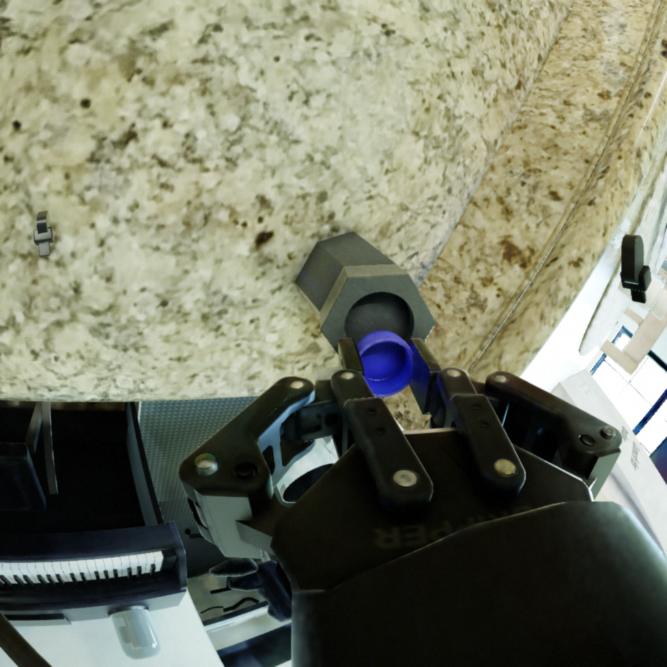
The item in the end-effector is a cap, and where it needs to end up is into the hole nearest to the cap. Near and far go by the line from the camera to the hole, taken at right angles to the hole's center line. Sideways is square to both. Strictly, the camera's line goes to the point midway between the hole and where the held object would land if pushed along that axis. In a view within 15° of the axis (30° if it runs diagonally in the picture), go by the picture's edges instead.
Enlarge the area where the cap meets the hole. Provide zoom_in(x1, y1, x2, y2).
zoom_in(270, 250, 490, 470)
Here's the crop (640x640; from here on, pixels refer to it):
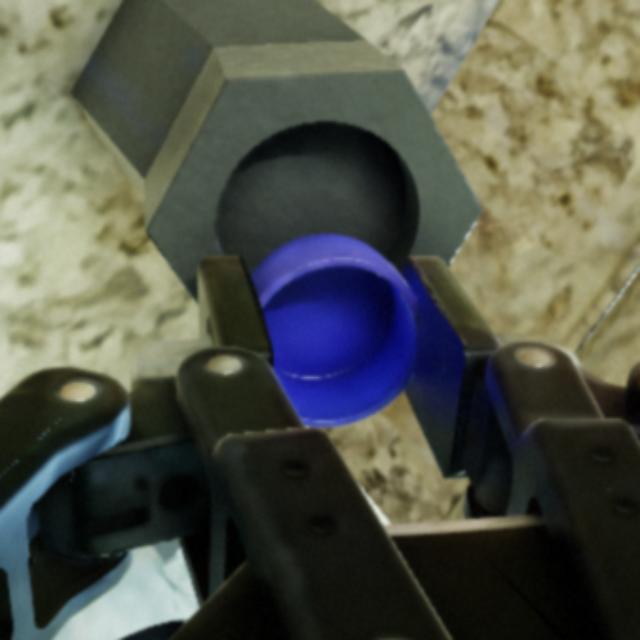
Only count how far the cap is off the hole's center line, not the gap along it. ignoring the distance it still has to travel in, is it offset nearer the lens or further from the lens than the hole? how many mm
further from the lens, 13.0 mm
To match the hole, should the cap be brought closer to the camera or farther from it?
Closer
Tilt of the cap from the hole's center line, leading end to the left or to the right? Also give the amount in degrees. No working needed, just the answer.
2° left
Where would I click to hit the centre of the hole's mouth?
(319, 221)
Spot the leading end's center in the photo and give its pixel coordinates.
(318, 308)
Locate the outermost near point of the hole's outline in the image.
(279, 129)
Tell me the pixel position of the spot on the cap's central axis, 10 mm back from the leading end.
(328, 330)
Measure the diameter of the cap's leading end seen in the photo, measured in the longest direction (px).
164
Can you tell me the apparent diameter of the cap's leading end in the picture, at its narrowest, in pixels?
145
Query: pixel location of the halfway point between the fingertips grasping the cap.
(319, 303)
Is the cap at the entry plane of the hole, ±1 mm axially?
No
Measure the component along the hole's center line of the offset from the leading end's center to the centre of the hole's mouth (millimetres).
4.3
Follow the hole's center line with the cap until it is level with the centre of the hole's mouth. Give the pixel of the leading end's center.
(314, 298)
